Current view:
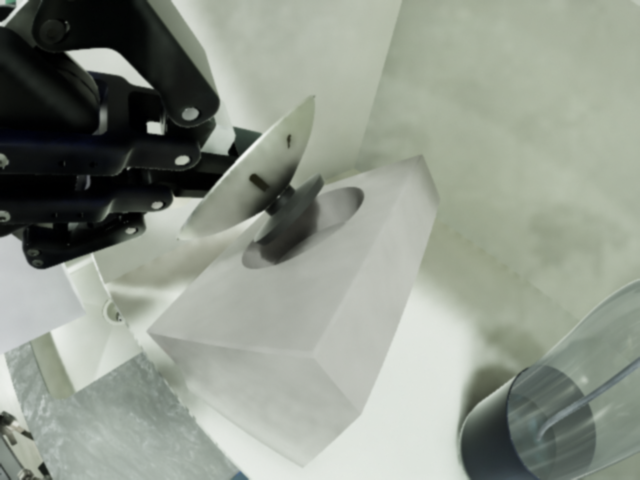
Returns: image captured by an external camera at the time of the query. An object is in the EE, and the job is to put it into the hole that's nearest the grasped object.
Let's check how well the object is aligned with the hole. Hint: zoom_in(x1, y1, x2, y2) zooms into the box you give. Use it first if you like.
zoom_in(210, 50, 470, 310)
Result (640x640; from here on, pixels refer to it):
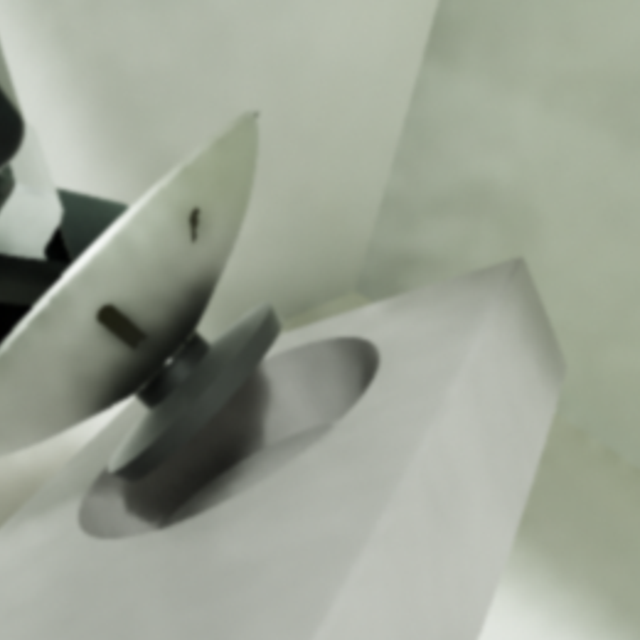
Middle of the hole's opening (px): x=222, y=428
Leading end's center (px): x=202, y=399
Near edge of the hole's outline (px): x=257, y=483
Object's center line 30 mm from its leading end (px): x=81, y=283
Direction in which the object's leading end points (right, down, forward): [0.70, 0.66, 0.27]
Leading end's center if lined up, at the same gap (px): x=203, y=396
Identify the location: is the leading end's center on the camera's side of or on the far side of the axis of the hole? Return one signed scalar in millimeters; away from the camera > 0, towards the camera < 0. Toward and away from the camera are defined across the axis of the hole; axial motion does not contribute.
-0.9
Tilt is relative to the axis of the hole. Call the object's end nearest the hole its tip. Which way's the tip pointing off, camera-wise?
Toward the camera.
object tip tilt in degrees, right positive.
15
